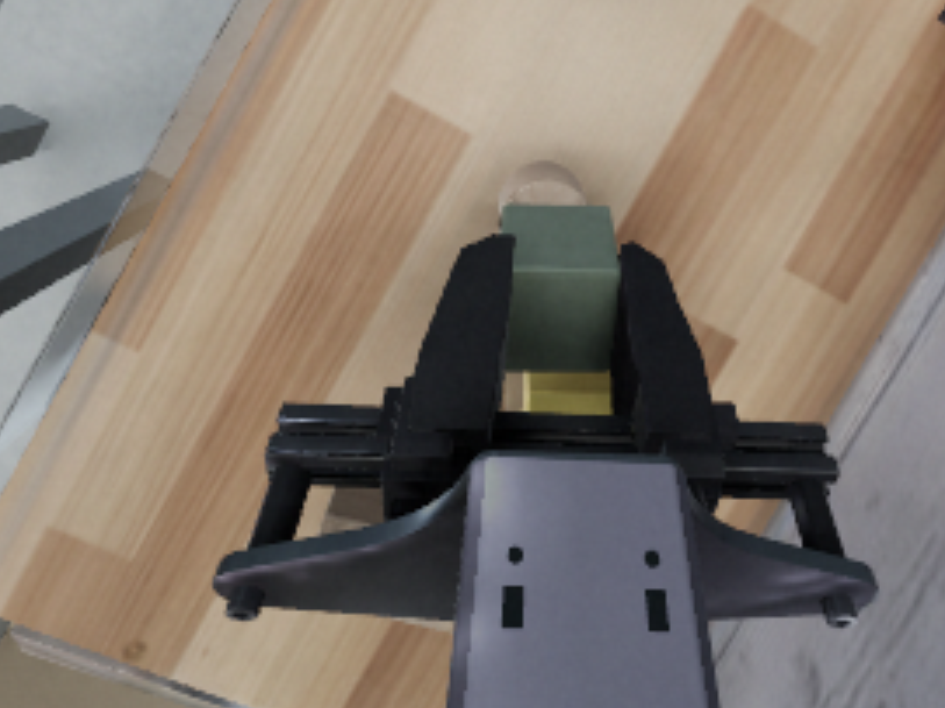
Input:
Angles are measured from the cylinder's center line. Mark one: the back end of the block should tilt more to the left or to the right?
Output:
right
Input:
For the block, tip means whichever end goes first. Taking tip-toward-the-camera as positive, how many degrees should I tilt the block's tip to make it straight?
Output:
-15.2 degrees
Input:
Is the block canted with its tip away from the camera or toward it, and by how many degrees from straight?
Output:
Tip toward the camera, 15.2°
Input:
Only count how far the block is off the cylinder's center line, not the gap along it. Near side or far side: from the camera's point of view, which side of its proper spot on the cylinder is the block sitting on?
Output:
Near side
